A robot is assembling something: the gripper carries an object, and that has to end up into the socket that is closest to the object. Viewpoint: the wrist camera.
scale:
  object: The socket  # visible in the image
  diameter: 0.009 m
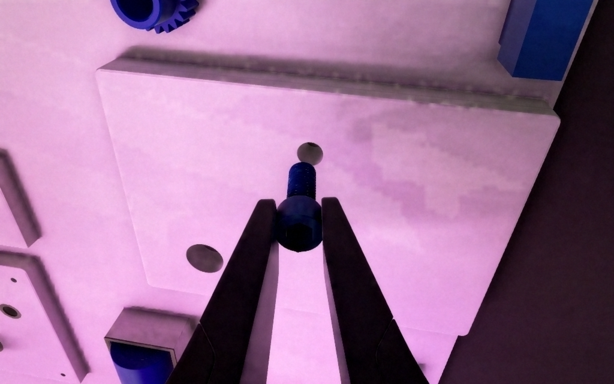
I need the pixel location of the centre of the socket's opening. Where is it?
(310, 154)
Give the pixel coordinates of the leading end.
(302, 172)
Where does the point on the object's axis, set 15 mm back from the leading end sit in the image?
(300, 201)
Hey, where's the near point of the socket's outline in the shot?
(313, 143)
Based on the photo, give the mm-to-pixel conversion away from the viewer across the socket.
2.5
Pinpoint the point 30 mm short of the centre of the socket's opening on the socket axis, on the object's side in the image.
(294, 204)
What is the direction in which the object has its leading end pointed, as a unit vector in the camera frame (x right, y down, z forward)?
[0.03, -0.58, 0.81]
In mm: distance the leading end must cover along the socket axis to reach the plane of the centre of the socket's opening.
16.9 mm
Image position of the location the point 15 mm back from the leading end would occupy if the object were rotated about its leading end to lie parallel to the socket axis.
(293, 200)
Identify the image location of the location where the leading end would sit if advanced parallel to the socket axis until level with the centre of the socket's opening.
(310, 146)
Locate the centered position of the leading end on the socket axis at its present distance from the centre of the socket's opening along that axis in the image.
(302, 180)
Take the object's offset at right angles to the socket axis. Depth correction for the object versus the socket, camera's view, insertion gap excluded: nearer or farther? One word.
farther
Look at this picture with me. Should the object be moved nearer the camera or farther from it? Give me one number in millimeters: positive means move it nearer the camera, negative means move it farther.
-2.8 mm
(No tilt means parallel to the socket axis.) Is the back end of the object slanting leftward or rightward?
It slants rightward.
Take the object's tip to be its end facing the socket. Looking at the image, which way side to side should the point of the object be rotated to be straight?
Right
